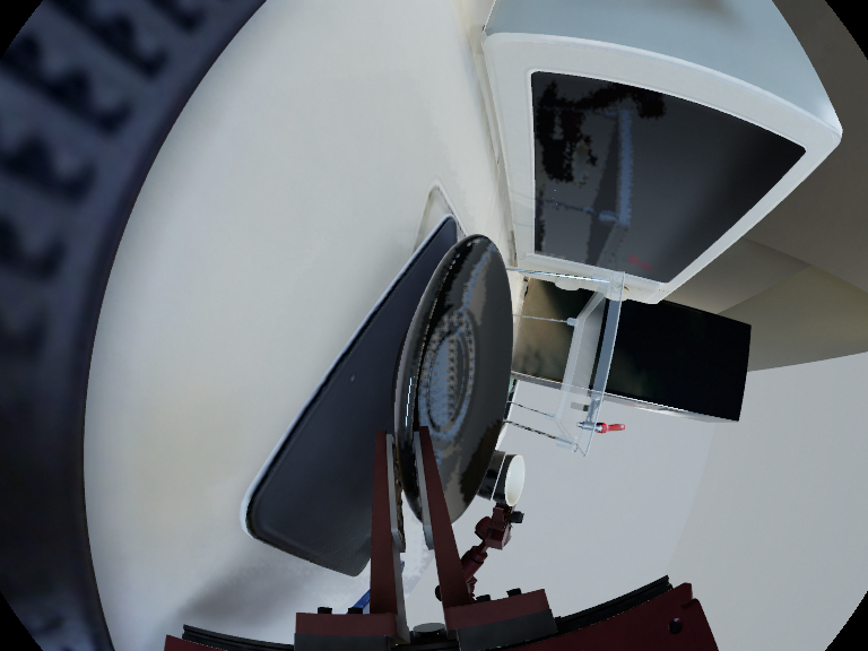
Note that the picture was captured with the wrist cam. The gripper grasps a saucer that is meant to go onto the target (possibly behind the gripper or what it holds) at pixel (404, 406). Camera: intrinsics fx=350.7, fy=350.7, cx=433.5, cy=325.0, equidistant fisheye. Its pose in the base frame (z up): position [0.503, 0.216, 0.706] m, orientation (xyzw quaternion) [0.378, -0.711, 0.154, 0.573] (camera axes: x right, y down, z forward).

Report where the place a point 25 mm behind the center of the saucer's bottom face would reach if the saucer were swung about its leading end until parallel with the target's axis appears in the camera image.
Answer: (475, 389)

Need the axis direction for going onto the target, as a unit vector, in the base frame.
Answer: [0.00, 0.00, -1.00]

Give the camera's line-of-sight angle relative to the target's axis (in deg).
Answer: 72 deg

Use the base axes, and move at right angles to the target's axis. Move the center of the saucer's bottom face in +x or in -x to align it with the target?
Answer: -x

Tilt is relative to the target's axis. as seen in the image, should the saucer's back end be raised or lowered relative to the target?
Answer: it should be lowered.

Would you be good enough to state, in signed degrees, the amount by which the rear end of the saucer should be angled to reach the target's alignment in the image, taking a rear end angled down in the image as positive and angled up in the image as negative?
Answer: +5°

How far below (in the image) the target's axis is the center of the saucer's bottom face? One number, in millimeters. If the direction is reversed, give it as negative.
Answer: -19.6

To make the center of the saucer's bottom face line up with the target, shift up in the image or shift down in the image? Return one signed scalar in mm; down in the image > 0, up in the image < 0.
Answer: 19.6

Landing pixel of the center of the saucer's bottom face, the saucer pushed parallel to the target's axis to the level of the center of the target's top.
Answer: (413, 372)

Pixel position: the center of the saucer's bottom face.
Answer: (431, 377)

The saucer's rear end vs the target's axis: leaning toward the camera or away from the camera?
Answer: toward

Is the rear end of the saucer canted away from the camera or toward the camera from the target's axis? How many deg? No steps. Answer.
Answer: toward, 9 deg

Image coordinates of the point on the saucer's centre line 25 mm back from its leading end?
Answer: (475, 384)

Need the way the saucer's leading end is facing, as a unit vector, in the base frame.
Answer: [-0.18, 0.00, -0.98]
